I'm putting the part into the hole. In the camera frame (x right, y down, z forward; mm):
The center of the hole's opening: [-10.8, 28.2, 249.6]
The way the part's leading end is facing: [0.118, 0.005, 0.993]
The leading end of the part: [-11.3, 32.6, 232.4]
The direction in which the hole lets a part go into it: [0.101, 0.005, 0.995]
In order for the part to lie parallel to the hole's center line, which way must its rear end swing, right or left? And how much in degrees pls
1 degree right
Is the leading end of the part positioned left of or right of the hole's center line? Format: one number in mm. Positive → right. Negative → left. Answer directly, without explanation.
1.3
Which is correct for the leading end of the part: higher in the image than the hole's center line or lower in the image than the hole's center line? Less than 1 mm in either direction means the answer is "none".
Lower
